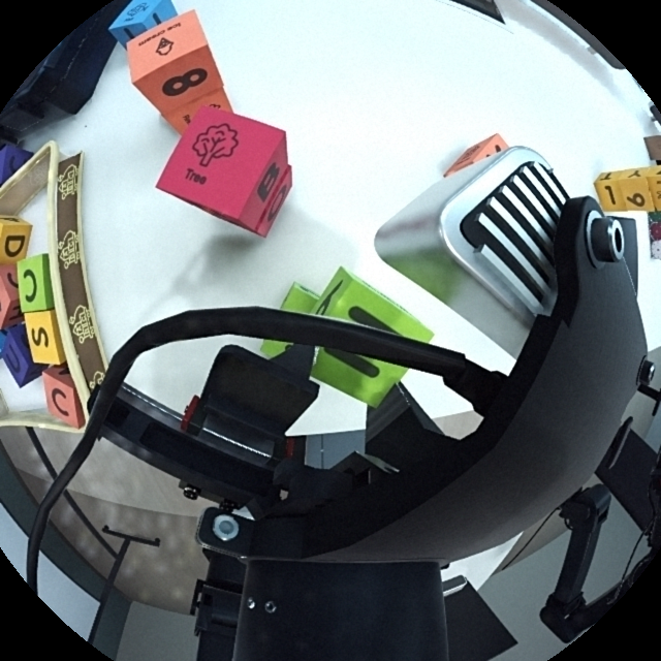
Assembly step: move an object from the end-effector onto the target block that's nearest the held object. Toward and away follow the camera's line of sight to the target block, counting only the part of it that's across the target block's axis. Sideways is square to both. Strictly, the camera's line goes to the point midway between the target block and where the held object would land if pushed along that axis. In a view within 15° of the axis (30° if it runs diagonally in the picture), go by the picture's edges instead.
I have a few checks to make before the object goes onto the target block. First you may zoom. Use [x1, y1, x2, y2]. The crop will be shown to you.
[230, 180, 550, 500]
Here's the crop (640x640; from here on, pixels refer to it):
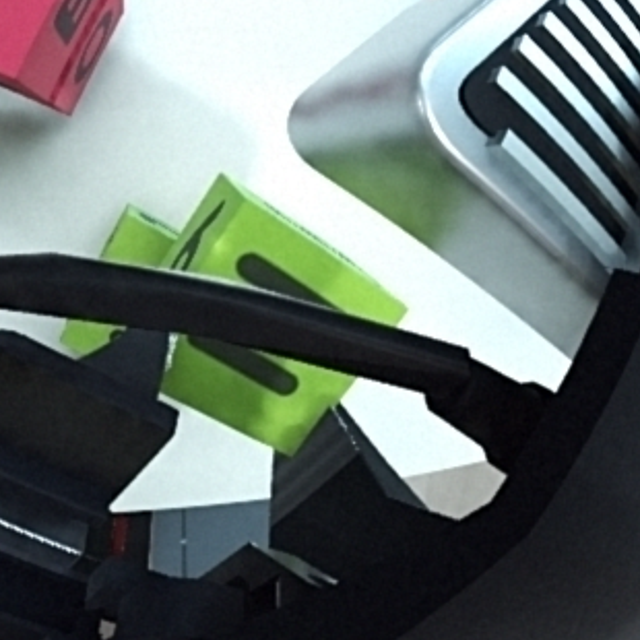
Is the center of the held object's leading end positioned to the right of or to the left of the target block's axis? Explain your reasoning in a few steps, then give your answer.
Leading end at [242, 278], target block at [157, 313]
Gap along the axis ≈ 9.0 mm
Pushed straight on, it lands at [237, 272]
Its miss has a component of 90.3 px right
Scale that way ≈ 3.01 px/mm
Offset = 90.3 / 3.01 = 30.0 mm
=> right
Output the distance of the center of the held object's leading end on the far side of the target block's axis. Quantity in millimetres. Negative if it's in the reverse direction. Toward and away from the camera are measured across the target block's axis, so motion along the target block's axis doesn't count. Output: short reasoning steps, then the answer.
Leading end at [242, 278], target block at [157, 313]
Gap along the axis ≈ 9.0 mm
Pushed straight on, it lands at [237, 272]
Its miss has a component of 1.8 px to the near side
Scale that way ≈ 2.91 px/mm
Offset = 1.8 / 2.91 = 0.6 mm
=> -0.6
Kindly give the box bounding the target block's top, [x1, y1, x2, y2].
[57, 212, 258, 405]
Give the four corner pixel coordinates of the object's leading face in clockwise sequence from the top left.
[220, 171], [346, 254], [261, 373], [135, 303]
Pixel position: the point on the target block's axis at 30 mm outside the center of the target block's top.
[162, 343]
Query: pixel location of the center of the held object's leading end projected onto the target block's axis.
[158, 321]
